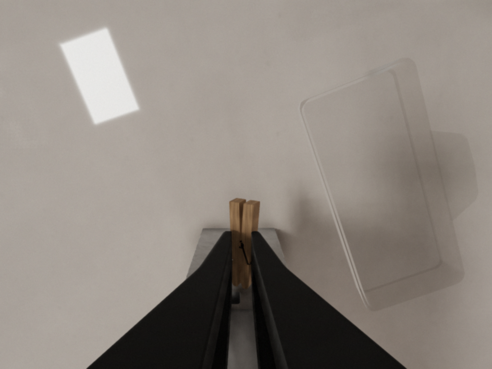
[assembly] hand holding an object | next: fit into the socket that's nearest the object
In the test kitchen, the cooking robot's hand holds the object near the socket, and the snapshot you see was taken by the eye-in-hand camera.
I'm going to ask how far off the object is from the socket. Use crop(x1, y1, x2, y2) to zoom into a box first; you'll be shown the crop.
crop(170, 200, 300, 330)
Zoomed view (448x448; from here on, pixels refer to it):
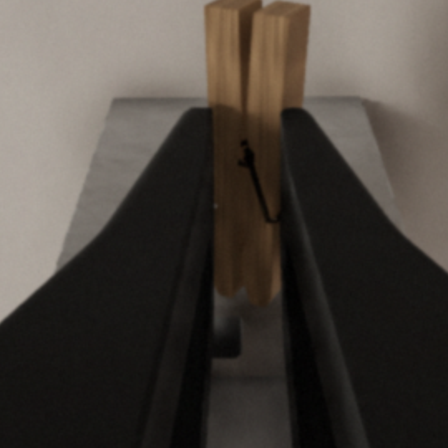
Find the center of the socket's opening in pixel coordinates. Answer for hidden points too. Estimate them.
[200, 337]
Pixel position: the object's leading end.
[252, 288]
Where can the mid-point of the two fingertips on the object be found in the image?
[246, 148]
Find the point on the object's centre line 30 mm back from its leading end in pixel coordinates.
[257, 58]
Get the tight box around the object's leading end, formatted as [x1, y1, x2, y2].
[211, 268, 292, 310]
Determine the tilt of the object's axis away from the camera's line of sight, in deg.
58 deg
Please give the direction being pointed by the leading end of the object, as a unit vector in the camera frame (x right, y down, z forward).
[-0.02, 0.98, 0.21]
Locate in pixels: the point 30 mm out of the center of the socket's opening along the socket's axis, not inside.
[197, 98]
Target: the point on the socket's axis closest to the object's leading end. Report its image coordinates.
[200, 318]
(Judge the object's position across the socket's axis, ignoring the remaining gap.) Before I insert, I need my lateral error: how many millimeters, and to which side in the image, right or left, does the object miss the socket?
6.2 mm, right
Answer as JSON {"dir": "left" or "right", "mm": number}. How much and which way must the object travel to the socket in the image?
{"dir": "left", "mm": 6.2}
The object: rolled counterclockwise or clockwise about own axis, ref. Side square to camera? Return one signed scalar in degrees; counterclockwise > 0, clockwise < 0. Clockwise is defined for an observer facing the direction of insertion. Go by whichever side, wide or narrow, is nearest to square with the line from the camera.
-25
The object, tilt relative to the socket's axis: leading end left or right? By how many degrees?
Left, 1 deg
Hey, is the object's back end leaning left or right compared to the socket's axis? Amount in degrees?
Right, 1 deg
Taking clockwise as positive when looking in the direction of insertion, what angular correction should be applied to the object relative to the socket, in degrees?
-27°
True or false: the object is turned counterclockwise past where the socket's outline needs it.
False
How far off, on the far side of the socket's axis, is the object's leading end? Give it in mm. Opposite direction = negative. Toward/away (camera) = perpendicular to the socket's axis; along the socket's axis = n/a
6.0
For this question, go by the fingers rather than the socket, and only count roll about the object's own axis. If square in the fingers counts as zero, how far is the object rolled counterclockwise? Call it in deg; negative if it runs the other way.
-27
